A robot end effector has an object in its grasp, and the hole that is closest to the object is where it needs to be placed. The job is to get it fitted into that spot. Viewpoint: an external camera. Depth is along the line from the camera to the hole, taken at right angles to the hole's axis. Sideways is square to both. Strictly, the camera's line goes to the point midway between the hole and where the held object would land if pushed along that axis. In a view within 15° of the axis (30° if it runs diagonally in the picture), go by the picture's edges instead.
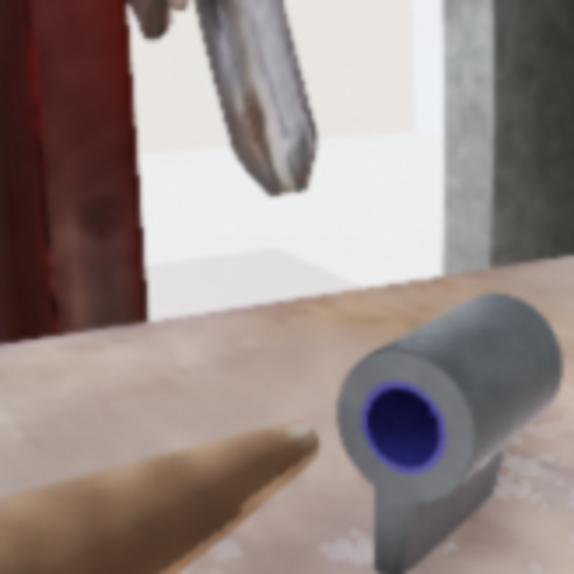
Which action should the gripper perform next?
Move the object 6.1 mm toward the bottom of the picture and 2.4 mm toward the viewer. Then push it straight in.
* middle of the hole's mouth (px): (402, 428)
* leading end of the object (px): (305, 439)
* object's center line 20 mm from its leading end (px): (210, 488)
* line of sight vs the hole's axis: 36°
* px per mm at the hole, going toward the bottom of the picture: 6.7
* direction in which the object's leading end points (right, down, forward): [0.72, -0.24, 0.65]
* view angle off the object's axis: 41°
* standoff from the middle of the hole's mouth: 17.2 mm
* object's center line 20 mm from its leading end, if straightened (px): (212, 494)
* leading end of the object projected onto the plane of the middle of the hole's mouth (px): (370, 400)
